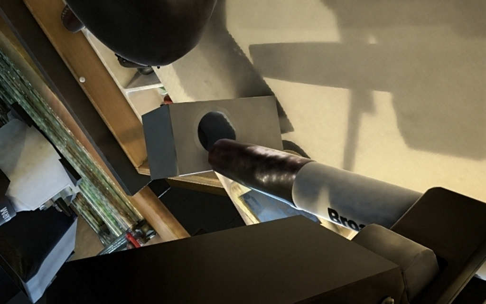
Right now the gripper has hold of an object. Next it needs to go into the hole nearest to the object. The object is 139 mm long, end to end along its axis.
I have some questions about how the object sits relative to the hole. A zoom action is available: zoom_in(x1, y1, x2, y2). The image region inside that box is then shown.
zoom_in(140, 50, 340, 250)
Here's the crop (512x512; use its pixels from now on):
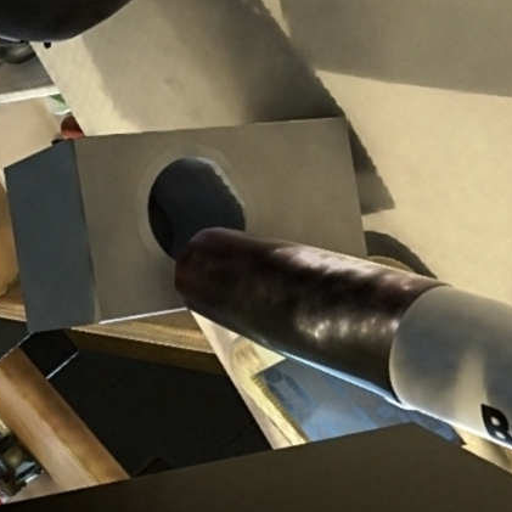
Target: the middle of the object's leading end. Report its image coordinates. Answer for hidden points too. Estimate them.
(207,270)
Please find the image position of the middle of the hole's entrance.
(198,212)
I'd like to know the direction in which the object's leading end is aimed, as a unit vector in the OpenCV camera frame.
[-0.66, -0.21, 0.73]
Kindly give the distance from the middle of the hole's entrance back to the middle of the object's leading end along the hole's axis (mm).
6.8 mm
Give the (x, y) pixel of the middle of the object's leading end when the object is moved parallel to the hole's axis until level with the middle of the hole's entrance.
(188,273)
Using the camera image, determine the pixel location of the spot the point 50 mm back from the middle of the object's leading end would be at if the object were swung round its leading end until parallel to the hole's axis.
(381,237)
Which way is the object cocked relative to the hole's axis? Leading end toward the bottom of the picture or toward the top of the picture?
up
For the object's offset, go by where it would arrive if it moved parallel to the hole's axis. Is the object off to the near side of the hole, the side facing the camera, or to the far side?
near
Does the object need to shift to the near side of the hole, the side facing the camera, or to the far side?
far
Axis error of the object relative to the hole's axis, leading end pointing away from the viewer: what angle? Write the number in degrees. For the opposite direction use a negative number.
-7
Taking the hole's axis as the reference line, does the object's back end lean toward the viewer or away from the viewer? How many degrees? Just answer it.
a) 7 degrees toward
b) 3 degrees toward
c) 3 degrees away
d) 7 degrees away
d
